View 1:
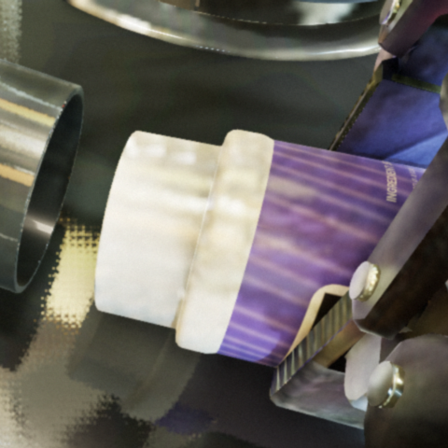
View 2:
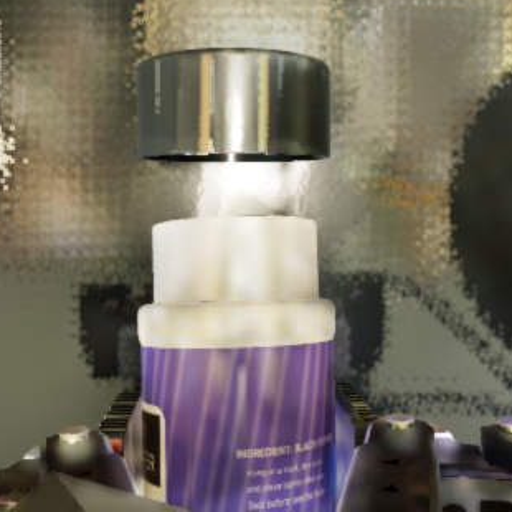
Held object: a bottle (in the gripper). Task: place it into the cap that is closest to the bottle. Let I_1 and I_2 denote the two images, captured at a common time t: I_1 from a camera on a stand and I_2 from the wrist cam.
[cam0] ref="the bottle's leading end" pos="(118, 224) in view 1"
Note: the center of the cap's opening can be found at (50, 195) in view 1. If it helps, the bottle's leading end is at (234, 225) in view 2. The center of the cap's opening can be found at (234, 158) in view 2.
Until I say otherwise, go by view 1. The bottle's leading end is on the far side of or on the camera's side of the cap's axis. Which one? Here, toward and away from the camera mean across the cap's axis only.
Far side
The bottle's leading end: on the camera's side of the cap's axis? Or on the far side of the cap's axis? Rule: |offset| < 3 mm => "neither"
neither
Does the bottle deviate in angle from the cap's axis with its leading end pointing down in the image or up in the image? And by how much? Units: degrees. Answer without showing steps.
7° down
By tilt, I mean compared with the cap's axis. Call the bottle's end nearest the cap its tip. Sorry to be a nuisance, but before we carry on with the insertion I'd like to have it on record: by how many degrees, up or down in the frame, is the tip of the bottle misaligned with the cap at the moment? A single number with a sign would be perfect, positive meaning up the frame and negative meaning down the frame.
-7°
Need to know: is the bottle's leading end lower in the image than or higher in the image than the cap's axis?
Lower
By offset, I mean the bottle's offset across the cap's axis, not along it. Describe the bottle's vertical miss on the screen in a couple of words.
Too far down
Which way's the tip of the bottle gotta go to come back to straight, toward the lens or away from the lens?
Toward
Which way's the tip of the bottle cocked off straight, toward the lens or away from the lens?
Away
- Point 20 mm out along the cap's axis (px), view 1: (138, 226)
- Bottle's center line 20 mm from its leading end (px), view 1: (209, 244)
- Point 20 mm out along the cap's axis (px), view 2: (234, 244)
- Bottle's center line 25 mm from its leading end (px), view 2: (237, 332)
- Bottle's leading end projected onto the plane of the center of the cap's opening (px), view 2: (234, 158)
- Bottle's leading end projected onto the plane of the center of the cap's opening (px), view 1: (50, 200)
